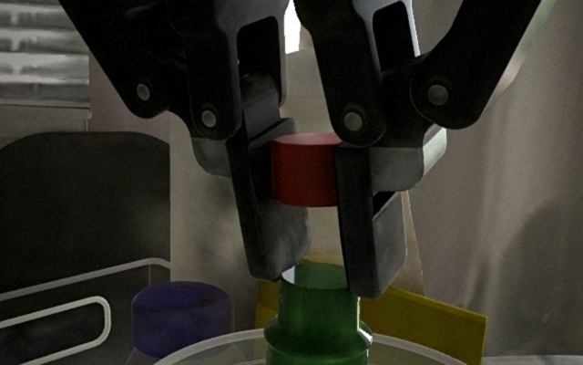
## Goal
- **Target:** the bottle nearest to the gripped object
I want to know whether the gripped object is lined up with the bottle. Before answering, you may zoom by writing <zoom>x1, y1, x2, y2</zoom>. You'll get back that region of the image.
<zoom>150, 100, 400, 350</zoom>
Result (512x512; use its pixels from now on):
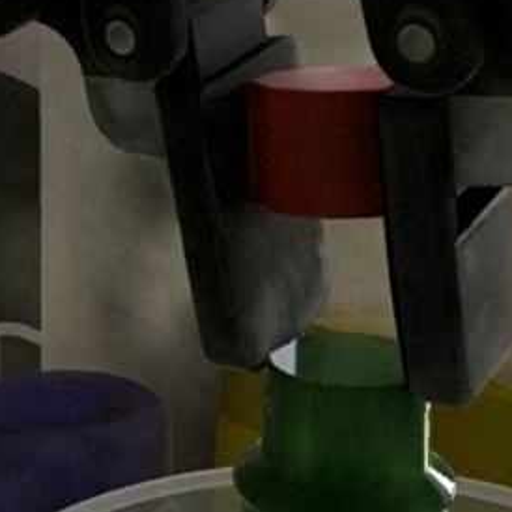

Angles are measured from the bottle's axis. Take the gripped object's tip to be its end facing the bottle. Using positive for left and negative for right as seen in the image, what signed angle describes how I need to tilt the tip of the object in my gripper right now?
5°

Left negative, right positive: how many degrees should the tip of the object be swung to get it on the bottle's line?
-5°

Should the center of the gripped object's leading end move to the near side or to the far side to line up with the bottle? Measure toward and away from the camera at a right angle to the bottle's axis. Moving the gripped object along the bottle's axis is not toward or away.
Far side

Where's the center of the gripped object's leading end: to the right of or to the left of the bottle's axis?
Left

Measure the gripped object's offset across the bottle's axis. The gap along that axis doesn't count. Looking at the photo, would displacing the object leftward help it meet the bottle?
No
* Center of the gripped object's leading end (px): (351, 197)
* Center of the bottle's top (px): (349, 357)
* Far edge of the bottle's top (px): (351, 331)
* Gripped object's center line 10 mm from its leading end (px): (349, 113)
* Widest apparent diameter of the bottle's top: 164 px
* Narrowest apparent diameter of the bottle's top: 55 px
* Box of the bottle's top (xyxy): [267, 330, 432, 387]
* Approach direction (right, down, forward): [-0.04, 0.98, 0.21]
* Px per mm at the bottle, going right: 8.1
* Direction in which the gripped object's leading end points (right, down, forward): [0.03, 0.98, 0.19]
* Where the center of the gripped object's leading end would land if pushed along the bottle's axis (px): (342, 365)
